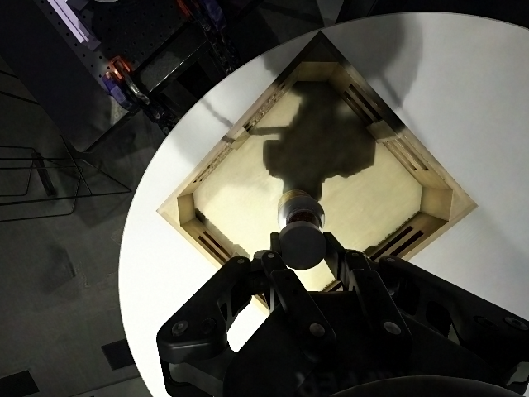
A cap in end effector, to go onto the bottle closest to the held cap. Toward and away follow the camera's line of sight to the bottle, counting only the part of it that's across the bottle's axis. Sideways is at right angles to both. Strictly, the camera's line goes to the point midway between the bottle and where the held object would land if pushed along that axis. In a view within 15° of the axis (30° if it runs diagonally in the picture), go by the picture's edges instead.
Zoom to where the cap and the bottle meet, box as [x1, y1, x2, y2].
[240, 180, 340, 280]
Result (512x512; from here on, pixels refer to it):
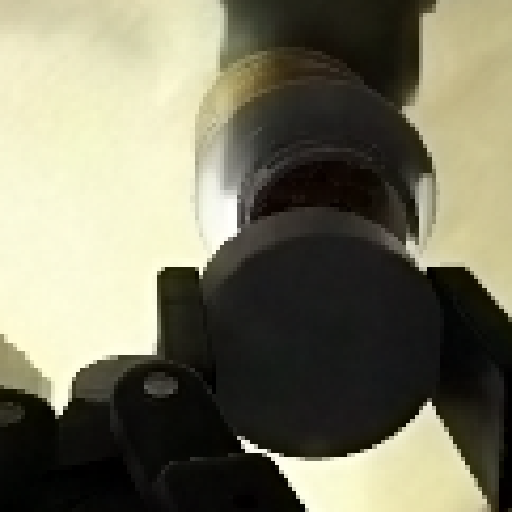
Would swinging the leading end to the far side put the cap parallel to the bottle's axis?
yes
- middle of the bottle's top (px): (330, 233)
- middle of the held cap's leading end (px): (308, 318)
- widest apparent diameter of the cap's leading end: 241 px
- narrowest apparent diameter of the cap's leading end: 215 px
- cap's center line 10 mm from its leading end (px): (319, 348)
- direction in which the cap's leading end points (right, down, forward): [0.00, -0.25, 0.97]
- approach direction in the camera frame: [0.07, -0.16, 0.99]
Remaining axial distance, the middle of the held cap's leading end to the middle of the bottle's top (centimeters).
Hard to tell at this size: about 2.50 to 4.70 cm. A closer look would help.
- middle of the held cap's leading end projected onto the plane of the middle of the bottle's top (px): (286, 248)
